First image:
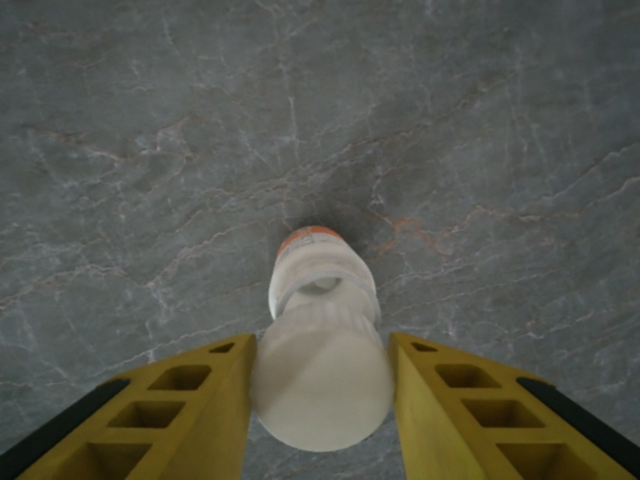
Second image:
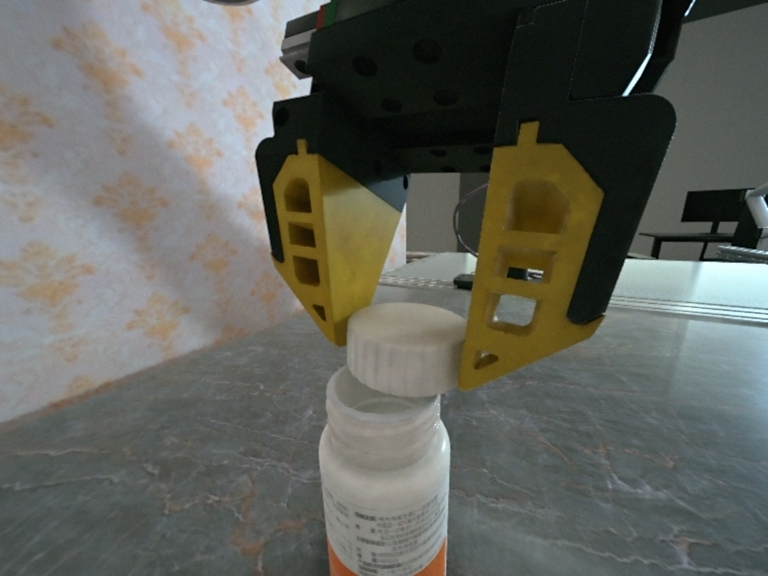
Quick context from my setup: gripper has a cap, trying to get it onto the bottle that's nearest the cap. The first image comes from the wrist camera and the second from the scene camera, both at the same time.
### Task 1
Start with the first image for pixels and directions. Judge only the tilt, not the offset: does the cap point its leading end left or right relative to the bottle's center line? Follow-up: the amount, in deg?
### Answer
right, 3°

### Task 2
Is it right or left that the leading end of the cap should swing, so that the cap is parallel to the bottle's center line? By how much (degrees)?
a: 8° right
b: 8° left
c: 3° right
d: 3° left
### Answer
d

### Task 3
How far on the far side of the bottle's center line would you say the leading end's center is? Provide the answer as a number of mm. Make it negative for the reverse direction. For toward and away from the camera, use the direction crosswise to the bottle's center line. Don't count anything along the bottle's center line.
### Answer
11

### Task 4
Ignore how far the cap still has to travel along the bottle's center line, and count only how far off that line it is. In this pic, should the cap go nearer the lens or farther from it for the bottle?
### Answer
Nearer

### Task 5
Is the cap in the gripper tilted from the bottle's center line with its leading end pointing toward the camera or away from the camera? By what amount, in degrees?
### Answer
0°
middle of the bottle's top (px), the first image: (329, 322)
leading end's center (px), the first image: (321, 360)
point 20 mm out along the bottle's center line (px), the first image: (337, 357)
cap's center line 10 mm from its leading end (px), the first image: (322, 380)
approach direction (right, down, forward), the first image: [-0.08, -0.18, 0.98]
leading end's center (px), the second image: (406, 359)
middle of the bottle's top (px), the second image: (382, 381)
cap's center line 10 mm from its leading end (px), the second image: (408, 333)
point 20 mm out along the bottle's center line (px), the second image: (381, 323)
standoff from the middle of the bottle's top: 3 mm
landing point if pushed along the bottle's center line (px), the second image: (406, 366)
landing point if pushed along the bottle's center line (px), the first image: (320, 355)
